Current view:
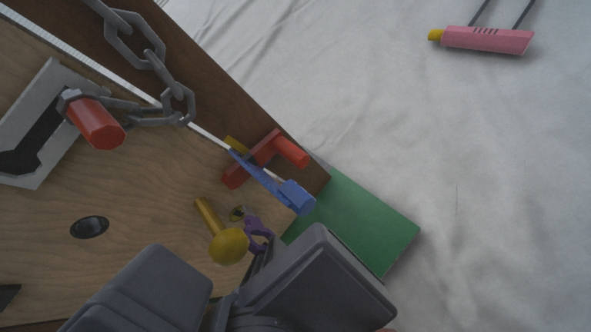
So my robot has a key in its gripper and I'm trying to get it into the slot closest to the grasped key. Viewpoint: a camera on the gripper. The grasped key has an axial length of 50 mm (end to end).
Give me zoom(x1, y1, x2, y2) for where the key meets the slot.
zoom(200, 160, 300, 260)
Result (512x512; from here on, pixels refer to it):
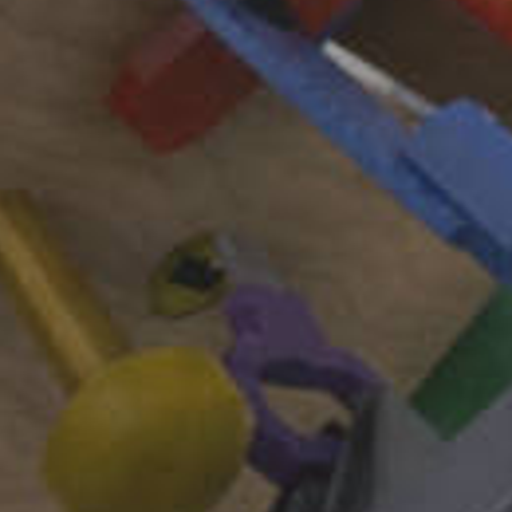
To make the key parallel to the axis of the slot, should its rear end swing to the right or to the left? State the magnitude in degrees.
11.8 deg right
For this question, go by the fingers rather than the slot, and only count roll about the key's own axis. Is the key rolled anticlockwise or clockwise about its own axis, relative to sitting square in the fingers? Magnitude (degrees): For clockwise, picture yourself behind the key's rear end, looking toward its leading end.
Hard to tell from this view: somewhere between 17.0 deg clockwise and 14.0 deg anticlockwise. I'd look again from closer, or from another side.
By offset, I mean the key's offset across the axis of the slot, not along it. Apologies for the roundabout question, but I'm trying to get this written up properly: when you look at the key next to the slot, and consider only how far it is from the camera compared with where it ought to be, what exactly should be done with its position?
Move it farther from the camera
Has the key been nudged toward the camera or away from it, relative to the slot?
Toward it
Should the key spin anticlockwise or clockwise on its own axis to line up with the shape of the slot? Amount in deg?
Can't tell exactly from this view: somewhere between 31.0 deg clockwise and 0.0 deg. A closer look or another angle would help.
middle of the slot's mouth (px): [196, 274]
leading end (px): [233, 235]
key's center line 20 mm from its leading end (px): [273, 322]
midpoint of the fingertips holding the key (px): [362, 431]
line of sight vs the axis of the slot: 53.6 deg
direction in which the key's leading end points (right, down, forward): [-0.47, -0.60, 0.65]
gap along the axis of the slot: 3.0 mm
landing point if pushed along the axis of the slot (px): [224, 225]
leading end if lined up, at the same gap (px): [205, 285]
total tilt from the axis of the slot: 12.1 deg
